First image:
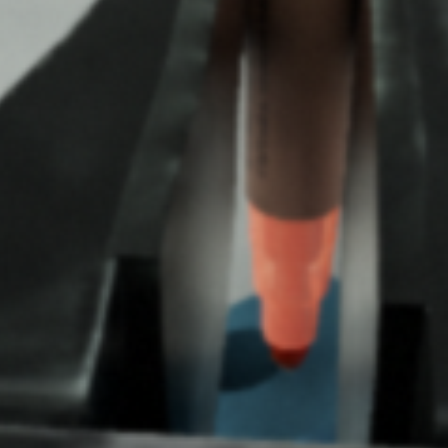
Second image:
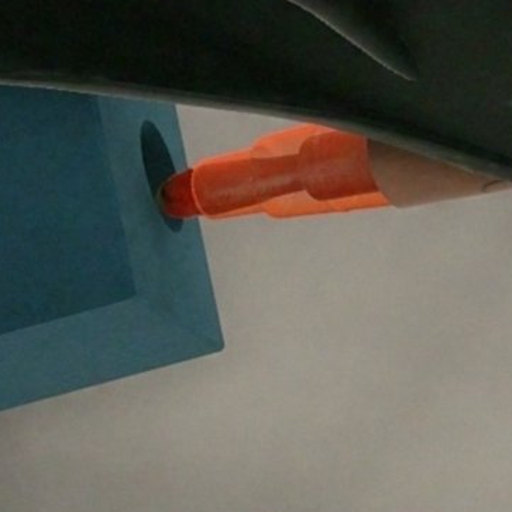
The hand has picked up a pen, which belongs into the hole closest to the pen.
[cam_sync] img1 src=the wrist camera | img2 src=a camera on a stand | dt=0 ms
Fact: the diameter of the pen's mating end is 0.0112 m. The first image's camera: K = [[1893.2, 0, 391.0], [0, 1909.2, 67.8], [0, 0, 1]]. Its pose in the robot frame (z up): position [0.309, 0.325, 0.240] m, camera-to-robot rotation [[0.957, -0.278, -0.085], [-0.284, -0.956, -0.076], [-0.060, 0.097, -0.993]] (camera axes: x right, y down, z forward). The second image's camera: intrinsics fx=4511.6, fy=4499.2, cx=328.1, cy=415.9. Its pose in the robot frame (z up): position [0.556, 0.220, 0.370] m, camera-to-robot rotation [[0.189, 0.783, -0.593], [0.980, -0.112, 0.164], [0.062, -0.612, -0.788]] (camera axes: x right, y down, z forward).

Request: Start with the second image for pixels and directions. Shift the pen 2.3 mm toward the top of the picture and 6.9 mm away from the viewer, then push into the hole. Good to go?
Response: Not yet. Tilt the pen's rear end 4° toward the top of the picture and 15° away from the viewer, pivoting on its leading end. Then make that move, and guide it straight in.
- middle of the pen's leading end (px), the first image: (289, 366)
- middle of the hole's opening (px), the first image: (238, 359)
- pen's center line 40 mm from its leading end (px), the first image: (300, 87)
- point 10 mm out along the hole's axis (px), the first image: (220, 289)
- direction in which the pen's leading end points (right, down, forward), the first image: [-0.06, 0.80, 0.60]
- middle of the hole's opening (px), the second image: (162, 176)
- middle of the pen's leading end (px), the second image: (157, 201)
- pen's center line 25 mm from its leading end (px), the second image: (377, 158)
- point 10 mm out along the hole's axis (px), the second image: (254, 150)
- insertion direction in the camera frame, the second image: [-0.94, 0.25, 0.23]
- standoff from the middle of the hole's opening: 0.6 mm
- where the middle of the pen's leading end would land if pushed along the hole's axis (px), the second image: (151, 203)
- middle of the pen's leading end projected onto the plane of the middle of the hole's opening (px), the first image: (290, 371)

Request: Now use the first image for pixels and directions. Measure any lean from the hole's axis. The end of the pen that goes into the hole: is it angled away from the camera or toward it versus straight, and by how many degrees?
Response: Away from the camera, 11°
